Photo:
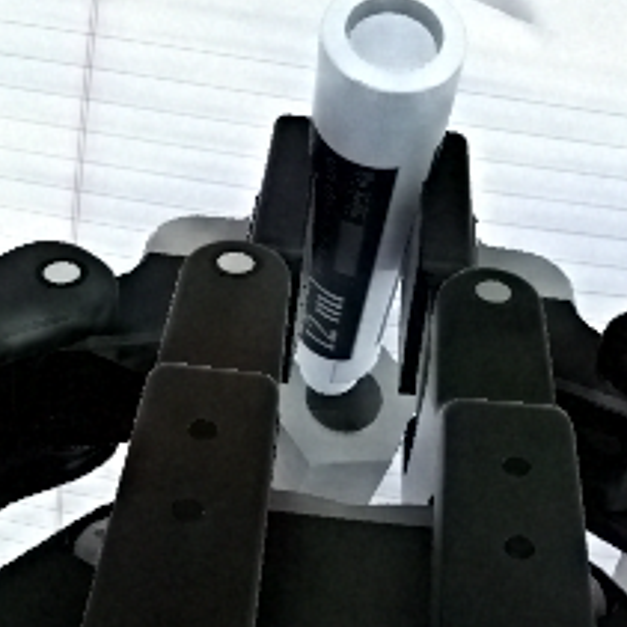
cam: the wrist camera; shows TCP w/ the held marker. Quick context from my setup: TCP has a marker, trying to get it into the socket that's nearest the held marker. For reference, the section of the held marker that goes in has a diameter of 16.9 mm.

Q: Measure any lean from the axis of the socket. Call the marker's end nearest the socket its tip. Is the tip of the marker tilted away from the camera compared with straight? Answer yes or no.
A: yes
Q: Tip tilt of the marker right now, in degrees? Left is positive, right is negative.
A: -3°
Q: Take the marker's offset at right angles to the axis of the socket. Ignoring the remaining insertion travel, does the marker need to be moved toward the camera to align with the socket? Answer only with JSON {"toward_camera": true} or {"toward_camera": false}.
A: {"toward_camera": false}
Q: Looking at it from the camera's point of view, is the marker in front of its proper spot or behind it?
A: front
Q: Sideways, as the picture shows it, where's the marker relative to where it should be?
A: Too far left
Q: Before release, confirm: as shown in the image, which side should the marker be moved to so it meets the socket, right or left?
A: Right
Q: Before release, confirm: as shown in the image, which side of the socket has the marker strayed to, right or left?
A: Left
